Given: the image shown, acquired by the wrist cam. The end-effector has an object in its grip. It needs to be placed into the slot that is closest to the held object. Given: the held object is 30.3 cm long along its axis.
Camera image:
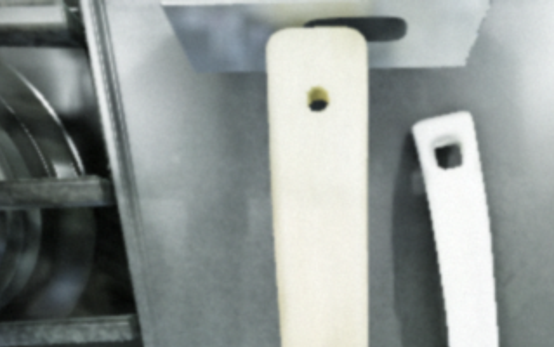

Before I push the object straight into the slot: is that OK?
No. Swing the object's rear end 6 deg towards the camera, pivoting on its leading end. Shift the object 10 mm right and 1 mm away from the camera. Then slide it straight in.
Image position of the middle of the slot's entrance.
(355, 30)
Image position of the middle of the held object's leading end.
(316, 35)
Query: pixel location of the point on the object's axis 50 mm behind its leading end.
(323, 229)
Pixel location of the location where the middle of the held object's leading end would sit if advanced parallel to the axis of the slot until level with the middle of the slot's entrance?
(316, 28)
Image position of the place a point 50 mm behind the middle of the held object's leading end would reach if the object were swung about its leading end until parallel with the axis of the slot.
(323, 223)
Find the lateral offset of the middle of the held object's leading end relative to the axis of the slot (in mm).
10 mm
